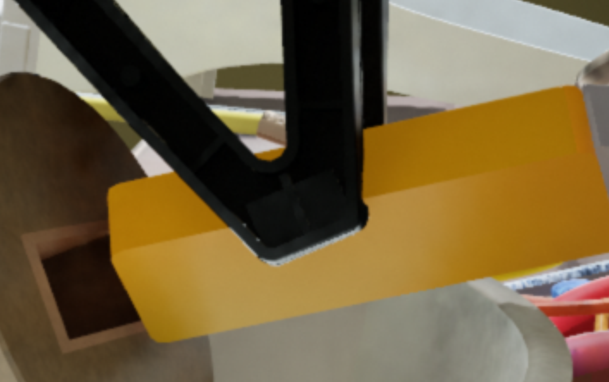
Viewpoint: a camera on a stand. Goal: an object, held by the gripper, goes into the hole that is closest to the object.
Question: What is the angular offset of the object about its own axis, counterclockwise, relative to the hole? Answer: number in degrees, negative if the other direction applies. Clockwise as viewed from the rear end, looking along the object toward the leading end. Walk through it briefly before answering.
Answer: Across its leading end, its midline runs from (124, 236) to (129, 303)
Matched to the hole, that would run from (117, 230) to (135, 309)
So it's rolled about 34° clockwise
Answer: -34

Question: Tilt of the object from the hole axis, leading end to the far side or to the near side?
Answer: near side

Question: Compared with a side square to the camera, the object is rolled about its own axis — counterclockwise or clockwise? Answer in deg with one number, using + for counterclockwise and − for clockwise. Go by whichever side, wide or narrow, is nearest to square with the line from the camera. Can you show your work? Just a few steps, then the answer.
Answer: Across its leading end, its midline runs from (124, 236) to (129, 303)
Square to the camera, that would run from (117, 230) to (136, 309)
So it's rolled about 35° clockwise
Answer: -35

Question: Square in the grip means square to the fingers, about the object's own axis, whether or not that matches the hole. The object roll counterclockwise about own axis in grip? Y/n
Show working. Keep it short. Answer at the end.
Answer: Across its leading end, its midline runs from (124, 236) to (129, 303)
Square in the fingers, that would run from (119, 230) to (134, 309)
So it's rolled about 26° clockwise
Answer: no

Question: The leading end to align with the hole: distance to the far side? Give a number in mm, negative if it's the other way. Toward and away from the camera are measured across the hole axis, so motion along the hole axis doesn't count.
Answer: -3.4

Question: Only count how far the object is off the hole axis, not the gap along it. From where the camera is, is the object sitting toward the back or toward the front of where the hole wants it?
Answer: back

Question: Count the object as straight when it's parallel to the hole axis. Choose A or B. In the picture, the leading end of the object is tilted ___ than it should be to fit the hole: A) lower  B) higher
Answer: B

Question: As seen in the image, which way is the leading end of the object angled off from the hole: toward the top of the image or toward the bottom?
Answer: top
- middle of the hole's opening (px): (98, 281)
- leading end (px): (126, 269)
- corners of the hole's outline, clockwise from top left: (34, 243), (124, 227), (156, 316), (69, 340)
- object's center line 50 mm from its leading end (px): (496, 183)
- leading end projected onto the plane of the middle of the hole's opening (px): (108, 277)
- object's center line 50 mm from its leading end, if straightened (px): (465, 136)
